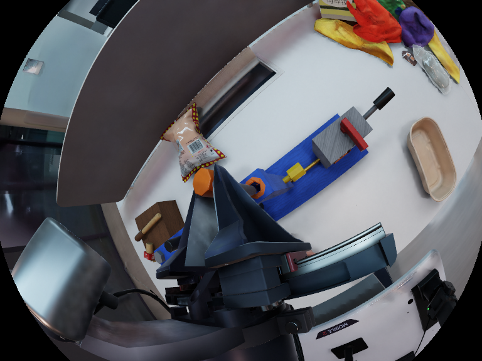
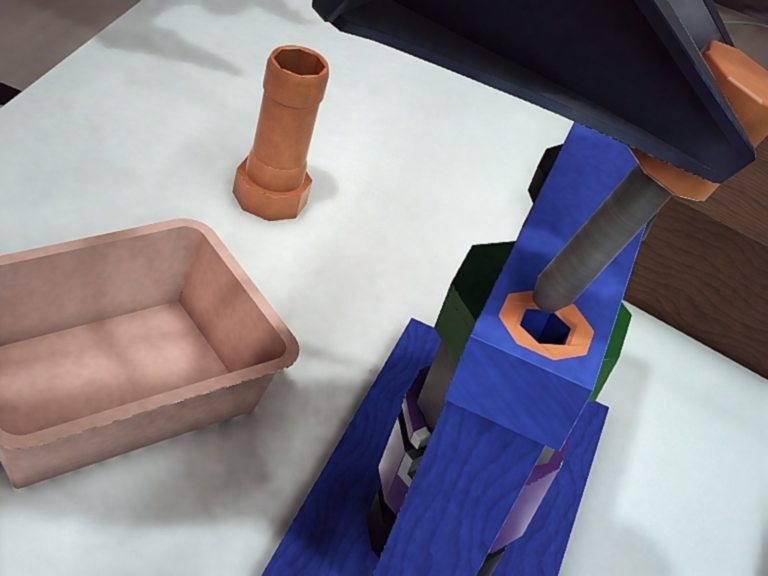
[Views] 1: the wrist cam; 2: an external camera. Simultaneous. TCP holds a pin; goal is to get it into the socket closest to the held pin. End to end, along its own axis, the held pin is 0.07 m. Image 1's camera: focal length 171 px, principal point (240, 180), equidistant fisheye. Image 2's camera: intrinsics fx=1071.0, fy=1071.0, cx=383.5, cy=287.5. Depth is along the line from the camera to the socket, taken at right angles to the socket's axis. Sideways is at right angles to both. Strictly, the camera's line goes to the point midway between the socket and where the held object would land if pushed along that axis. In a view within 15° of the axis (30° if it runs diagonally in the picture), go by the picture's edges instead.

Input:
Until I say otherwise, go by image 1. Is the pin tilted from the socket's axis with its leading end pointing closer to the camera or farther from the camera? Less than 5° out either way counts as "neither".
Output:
closer
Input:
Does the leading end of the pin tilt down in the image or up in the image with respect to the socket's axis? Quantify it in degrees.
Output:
10° down
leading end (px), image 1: (253, 191)
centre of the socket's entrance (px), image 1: (254, 187)
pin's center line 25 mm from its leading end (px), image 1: (238, 188)
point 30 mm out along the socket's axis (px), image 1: (243, 189)
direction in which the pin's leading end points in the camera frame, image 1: [0.61, 0.15, 0.78]
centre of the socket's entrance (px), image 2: (546, 323)
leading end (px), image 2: (542, 303)
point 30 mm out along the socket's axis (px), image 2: (593, 226)
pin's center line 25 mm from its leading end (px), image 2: (609, 230)
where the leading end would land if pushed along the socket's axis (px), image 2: (537, 314)
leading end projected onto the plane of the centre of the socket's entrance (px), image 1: (255, 190)
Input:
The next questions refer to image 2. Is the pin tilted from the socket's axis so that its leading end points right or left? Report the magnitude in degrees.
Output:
15° left
